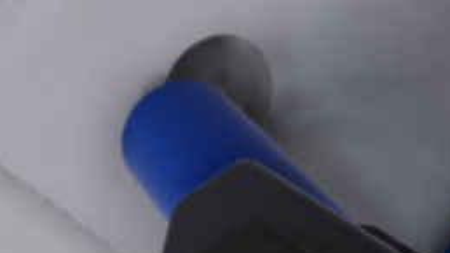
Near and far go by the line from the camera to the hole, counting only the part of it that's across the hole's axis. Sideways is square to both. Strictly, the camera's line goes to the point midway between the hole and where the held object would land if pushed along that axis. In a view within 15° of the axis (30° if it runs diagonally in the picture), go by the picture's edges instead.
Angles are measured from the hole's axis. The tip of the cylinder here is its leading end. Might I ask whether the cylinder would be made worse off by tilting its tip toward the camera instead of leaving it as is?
No

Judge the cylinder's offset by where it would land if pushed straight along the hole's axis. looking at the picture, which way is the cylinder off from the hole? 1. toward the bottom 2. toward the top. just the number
1

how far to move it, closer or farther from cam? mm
farther, 4.7 mm

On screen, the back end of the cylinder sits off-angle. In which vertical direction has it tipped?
Down

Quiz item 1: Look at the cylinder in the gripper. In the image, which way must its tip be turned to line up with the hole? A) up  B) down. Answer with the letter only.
B
